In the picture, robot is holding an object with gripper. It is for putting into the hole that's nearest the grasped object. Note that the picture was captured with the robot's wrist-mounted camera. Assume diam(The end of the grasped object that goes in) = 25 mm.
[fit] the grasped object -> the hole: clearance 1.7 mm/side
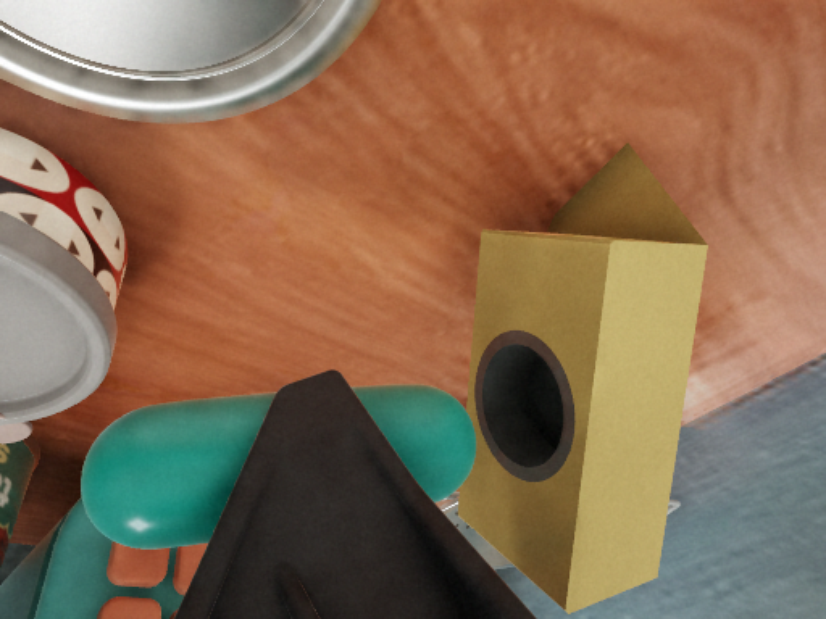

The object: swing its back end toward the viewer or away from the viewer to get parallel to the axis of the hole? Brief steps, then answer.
If it were straight, the object would be seen about 56° from end-on
It's seen about 64° from end-on
Its back end leans 64 - 56 = 8° away from the viewer, so its leading end points toward the viewer
Final answer: toward
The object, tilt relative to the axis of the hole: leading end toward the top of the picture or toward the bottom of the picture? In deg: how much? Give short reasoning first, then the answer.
Leading end at (469, 436)
50 mm back along its center line: (225, 466)
If it were straight, that would be at (230, 478)
The difference has a component of 11.8 px toward the top of the picture
At about 5.8 px/mm, that's 11.8 / 5.8 = 2.0 mm
Its back end leans asin(2.0 / 50) = 2° that way, so its leading end points toward the bottom of the picture
Final answer: 2° down
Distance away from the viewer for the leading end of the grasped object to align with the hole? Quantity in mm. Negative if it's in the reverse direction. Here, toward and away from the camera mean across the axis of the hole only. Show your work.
Leading end at (469, 436), hole at (518, 404)
Gap along the axis ≈ 15.5 mm
Pushed straight in, it lands at (524, 427)
Its miss has a component of 1.0 px toward the viewer
Scale that way ≈ 2.78 px/mm
Offset = 1.0 / 2.78 = 0.4 mm
Final answer: 0.4
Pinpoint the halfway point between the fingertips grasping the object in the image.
(297, 419)
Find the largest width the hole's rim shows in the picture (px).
125
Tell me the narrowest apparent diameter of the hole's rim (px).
78
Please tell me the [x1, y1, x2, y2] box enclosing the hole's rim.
[482, 344, 563, 466]
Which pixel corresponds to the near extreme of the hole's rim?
(561, 397)
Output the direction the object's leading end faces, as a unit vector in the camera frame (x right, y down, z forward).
[0.93, -0.03, 0.35]
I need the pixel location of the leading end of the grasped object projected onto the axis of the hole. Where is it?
(464, 412)
